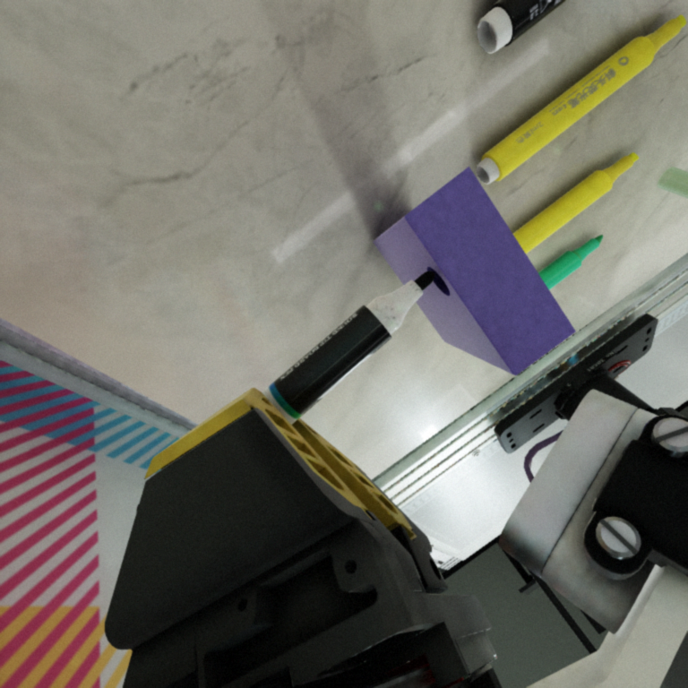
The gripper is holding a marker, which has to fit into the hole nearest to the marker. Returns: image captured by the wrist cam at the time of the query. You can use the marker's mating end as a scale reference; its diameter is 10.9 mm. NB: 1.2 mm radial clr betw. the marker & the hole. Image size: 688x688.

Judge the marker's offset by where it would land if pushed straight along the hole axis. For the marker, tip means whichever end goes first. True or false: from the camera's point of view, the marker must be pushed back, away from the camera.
True
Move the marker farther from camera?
Yes
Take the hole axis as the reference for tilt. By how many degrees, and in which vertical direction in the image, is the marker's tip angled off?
4° up
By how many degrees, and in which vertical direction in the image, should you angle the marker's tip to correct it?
4° down
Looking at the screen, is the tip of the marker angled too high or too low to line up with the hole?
Too high
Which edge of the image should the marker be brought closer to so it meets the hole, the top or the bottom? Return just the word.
bottom
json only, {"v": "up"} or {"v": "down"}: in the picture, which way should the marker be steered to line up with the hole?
{"v": "down"}
